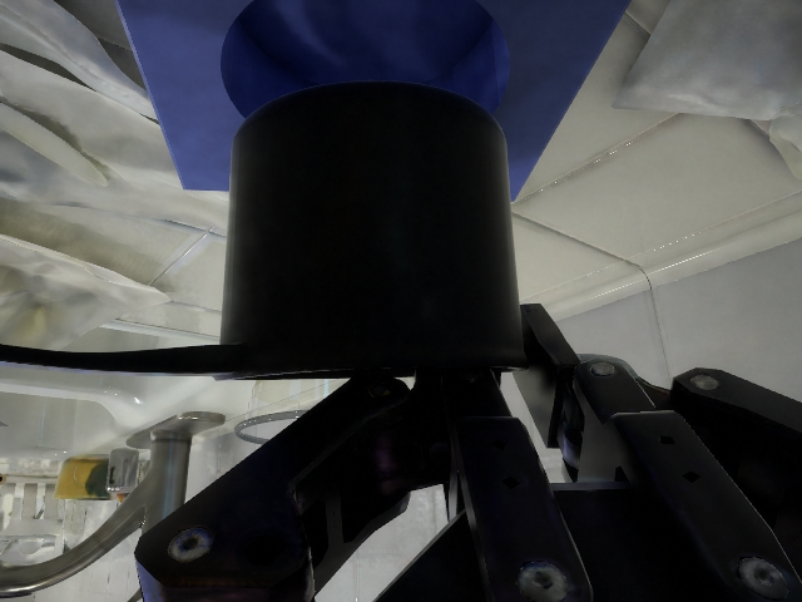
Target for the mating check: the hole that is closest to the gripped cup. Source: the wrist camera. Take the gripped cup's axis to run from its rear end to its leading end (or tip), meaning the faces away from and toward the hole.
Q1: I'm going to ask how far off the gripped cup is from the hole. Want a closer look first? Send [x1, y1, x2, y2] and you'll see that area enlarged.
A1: [120, 0, 620, 500]
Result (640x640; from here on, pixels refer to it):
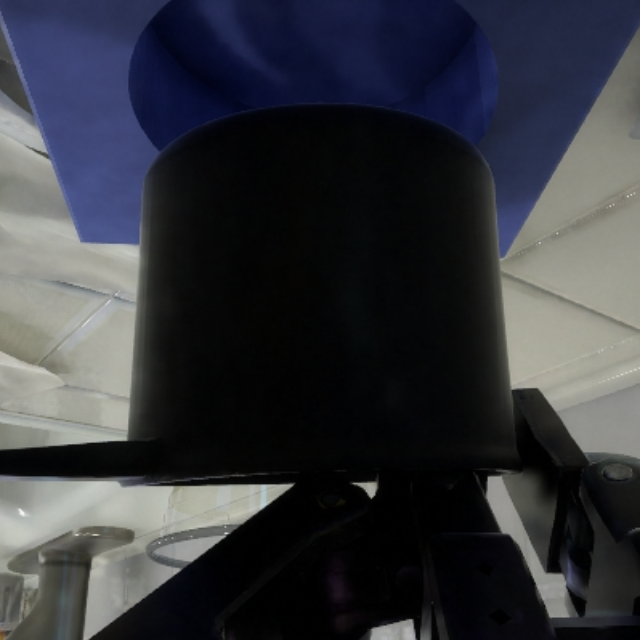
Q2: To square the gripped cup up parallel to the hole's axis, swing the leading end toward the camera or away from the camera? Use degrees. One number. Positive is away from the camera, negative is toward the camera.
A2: 12.1
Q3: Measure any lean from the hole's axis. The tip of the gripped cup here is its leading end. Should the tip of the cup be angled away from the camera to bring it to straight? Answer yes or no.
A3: yes
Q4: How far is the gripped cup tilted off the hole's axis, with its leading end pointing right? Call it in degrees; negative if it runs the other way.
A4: -0.9
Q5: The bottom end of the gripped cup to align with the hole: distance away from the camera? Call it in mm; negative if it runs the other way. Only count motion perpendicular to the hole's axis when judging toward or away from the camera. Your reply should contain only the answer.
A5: -6.6
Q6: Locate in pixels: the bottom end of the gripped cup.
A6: (318, 178)
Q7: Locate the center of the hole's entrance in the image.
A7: (316, 110)
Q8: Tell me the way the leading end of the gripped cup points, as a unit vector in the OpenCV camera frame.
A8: [-0.04, -0.99, 0.15]
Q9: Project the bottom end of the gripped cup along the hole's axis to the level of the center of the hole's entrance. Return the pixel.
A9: (317, 131)
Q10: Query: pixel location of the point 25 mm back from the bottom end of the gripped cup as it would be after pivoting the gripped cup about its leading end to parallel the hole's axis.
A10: (320, 286)
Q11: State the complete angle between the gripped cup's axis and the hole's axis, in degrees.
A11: 12.1
